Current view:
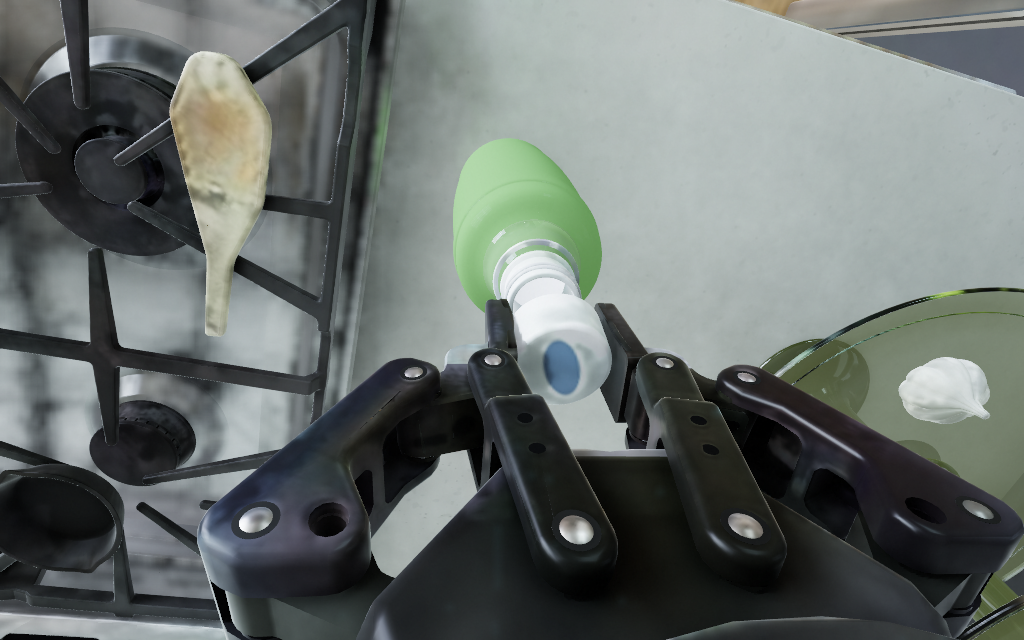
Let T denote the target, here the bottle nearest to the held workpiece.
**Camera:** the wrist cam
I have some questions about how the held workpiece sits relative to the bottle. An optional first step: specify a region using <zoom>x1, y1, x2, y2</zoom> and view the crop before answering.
<zoom>470, 240, 630, 400</zoom>
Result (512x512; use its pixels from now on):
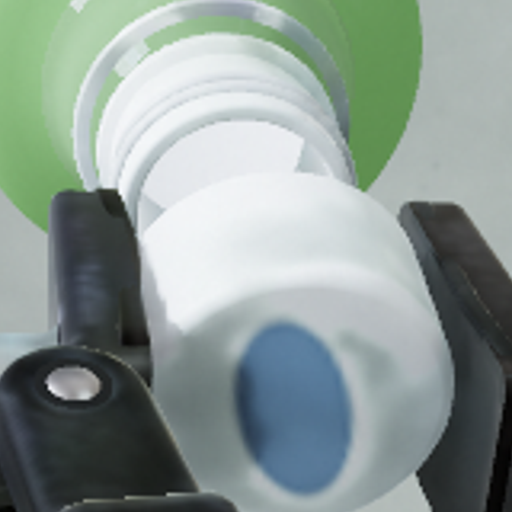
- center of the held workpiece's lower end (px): (267, 302)
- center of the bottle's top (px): (238, 216)
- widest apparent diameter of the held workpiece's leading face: 307 px
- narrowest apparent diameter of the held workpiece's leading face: 248 px
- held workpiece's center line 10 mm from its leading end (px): (282, 364)
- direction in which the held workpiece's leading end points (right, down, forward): [-0.08, -0.55, 0.83]
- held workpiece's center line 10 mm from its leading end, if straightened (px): (283, 352)
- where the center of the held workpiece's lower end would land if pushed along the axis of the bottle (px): (238, 214)
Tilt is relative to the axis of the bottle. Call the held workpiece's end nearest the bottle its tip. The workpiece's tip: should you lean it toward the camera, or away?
away
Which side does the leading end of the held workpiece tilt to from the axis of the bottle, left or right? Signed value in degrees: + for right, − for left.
+2
